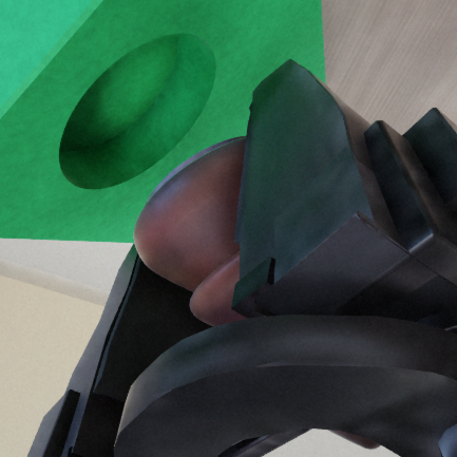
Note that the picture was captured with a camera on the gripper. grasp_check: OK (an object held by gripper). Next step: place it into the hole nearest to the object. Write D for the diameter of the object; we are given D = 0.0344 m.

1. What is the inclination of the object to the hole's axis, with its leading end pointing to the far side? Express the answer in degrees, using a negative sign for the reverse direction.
6

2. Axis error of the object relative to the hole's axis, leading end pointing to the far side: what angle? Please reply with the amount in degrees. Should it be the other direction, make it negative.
6

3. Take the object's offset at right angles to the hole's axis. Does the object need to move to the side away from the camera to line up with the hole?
No
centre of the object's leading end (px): (207,185)
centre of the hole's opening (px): (145,119)
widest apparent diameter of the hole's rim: 196 px
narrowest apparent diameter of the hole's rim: 103 px
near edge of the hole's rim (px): (101,74)
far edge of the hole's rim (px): (173,148)
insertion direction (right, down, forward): [-0.68, -0.70, 0.21]
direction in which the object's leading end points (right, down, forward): [-0.53, -0.79, 0.30]
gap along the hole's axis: 17.2 mm
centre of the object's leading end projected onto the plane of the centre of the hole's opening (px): (149,125)
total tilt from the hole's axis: 12°
